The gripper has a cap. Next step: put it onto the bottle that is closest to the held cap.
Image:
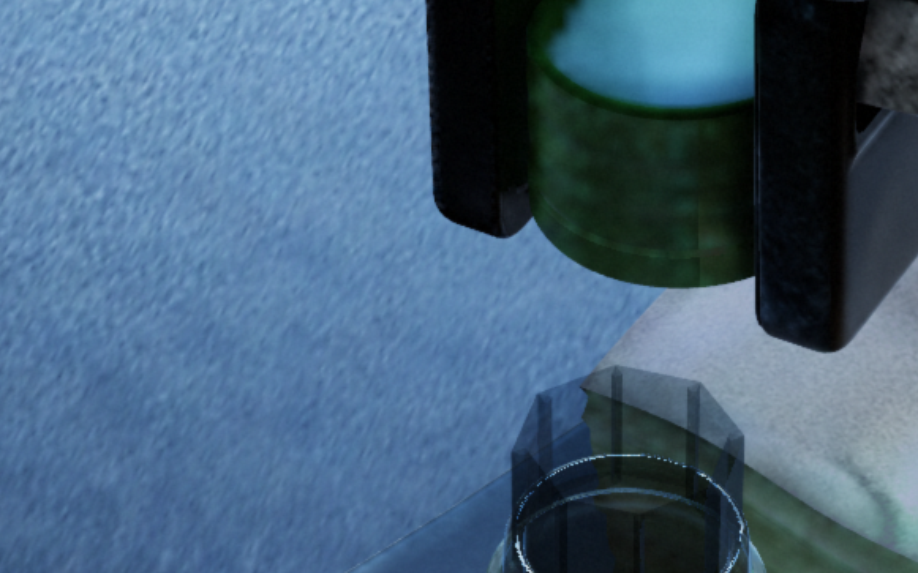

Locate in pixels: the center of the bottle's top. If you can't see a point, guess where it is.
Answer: (628,443)

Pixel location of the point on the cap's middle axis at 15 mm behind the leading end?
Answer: (679,52)

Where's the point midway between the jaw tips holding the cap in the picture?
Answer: (684,225)

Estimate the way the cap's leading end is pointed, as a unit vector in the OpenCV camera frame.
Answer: [0.03, 0.78, 0.62]

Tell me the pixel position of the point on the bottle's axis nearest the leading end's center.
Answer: (631,189)

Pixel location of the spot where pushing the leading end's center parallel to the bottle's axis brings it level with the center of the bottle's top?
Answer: (676,450)

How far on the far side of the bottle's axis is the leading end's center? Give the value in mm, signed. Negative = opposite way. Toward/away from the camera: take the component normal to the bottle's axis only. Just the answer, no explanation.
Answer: -1

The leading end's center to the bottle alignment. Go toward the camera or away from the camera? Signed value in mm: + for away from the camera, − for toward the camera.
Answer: 1

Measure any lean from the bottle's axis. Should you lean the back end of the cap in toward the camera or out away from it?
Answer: toward

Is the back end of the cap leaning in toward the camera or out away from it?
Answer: away

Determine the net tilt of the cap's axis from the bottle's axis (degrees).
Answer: 3.9 degrees
